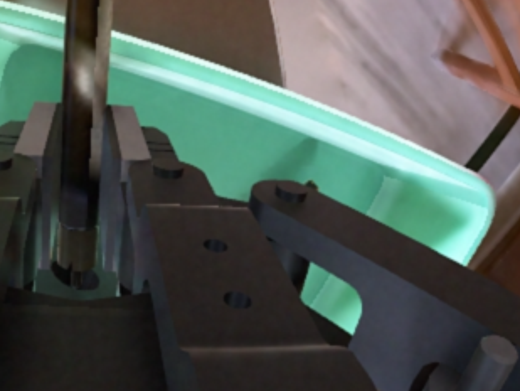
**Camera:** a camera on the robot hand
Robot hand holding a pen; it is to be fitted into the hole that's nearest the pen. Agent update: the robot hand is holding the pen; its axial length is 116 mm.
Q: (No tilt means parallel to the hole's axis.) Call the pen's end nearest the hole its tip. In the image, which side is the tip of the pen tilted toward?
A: Right
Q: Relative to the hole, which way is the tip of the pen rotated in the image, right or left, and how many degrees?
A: Right, 16 degrees
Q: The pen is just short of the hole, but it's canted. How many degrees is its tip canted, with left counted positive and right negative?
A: -16°
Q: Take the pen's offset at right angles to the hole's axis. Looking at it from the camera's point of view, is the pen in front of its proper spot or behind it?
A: front
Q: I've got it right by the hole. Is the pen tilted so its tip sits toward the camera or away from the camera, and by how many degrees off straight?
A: Tip toward the camera, 3°
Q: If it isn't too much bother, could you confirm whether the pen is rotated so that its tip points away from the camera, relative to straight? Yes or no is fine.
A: No
